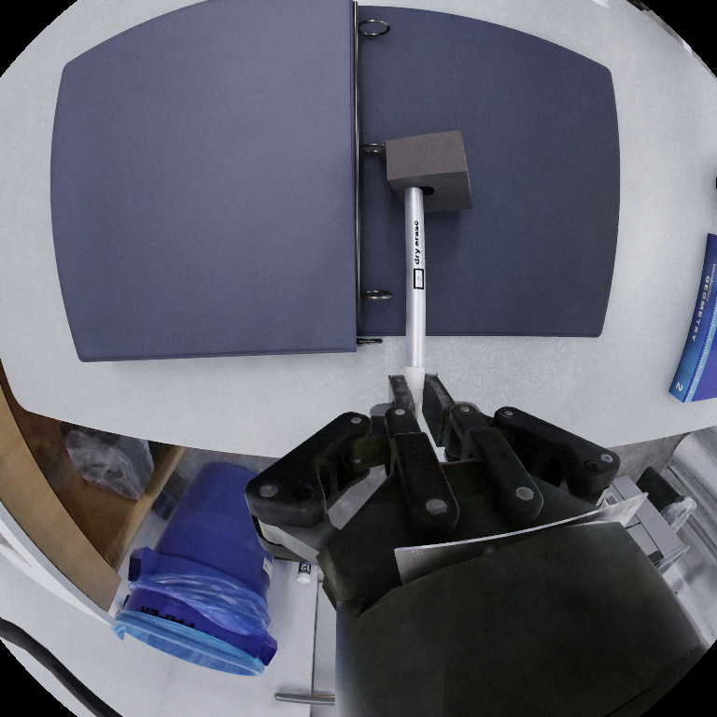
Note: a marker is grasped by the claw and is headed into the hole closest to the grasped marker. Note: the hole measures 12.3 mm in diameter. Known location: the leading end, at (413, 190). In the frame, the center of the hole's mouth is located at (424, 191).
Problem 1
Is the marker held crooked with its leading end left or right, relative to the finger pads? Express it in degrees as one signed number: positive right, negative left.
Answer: 1.1
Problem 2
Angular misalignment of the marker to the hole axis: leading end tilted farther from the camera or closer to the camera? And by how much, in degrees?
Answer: closer, 1.5°
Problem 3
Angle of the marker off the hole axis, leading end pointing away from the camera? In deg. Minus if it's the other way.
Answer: -1.5
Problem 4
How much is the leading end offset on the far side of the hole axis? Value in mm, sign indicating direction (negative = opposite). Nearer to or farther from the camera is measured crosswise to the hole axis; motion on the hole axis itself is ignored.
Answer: -3
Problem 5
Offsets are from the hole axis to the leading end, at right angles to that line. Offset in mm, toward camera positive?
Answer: 3 mm
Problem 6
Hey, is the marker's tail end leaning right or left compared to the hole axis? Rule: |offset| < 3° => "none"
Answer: none
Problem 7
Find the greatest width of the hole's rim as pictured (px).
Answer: 21 px
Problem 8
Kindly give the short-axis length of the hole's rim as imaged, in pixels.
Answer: 10 px
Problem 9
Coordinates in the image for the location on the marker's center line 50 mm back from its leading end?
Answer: (415, 273)
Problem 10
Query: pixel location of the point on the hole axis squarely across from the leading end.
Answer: (424, 192)
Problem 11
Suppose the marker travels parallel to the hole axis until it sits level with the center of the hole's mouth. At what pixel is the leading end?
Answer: (413, 189)
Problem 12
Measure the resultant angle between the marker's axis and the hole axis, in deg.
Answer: 1.8°
